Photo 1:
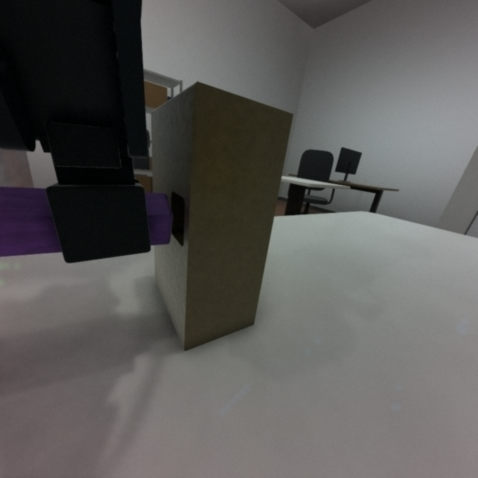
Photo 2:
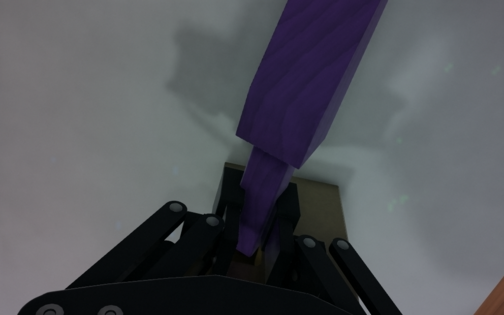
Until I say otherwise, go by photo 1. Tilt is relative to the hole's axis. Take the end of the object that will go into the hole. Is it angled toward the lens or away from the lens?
Toward the lens
